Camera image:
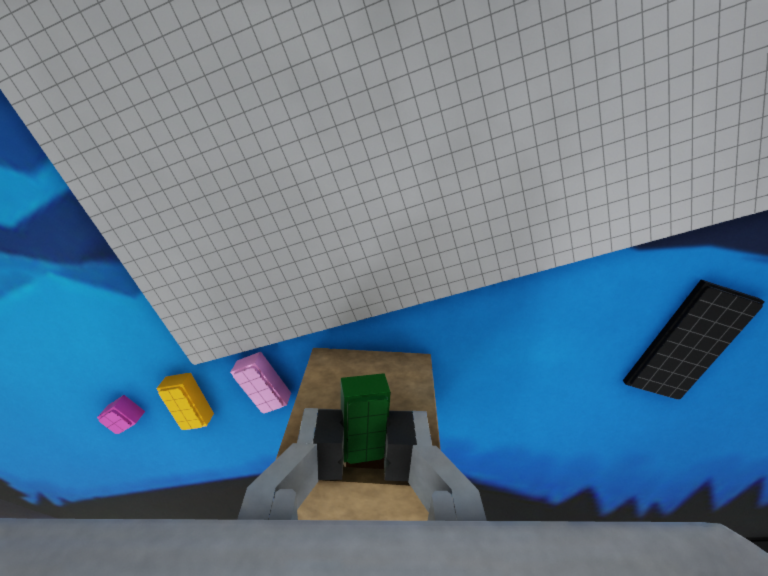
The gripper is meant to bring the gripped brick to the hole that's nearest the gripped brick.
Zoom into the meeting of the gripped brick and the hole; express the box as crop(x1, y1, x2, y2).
crop(280, 350, 430, 500)
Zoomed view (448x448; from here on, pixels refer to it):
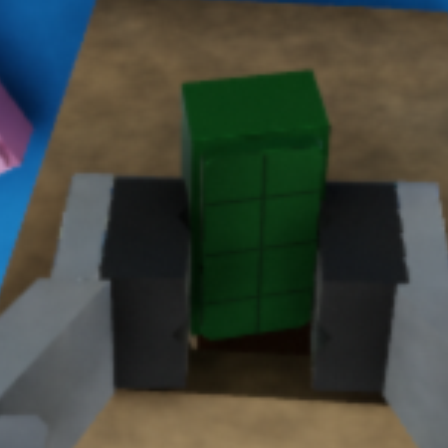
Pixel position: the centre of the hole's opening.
(262, 303)
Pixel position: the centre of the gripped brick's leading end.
(248, 302)
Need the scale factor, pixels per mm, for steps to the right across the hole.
7.7
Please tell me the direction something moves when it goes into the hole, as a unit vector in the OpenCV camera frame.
[-0.04, 0.88, 0.47]
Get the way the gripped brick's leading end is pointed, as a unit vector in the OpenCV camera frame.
[-0.05, 0.88, 0.47]
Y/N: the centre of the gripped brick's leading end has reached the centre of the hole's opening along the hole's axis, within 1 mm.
No
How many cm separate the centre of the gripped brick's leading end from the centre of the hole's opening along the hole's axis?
0.32 cm
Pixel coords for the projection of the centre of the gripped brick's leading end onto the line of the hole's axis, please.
(262, 285)
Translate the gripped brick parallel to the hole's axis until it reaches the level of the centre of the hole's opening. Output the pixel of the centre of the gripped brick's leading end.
(248, 320)
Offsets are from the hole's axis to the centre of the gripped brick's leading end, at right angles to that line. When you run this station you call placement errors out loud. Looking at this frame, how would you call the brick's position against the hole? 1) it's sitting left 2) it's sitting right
1
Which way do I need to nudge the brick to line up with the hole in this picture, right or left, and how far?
Right, 1.7 mm
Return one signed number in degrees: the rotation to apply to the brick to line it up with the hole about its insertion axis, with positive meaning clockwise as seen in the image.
15
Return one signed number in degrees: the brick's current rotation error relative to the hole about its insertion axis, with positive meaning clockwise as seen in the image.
-15
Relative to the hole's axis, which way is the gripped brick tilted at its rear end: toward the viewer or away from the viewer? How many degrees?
0 degrees
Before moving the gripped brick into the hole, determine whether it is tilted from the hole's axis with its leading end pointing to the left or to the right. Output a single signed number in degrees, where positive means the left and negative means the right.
1
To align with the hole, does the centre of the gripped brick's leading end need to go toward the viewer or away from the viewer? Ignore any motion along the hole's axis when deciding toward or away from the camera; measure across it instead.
Away
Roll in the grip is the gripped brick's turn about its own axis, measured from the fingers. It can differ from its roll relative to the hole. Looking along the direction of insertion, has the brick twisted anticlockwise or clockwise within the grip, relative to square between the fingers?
anticlockwise
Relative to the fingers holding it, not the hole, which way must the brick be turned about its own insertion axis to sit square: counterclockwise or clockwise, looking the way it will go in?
Clockwise
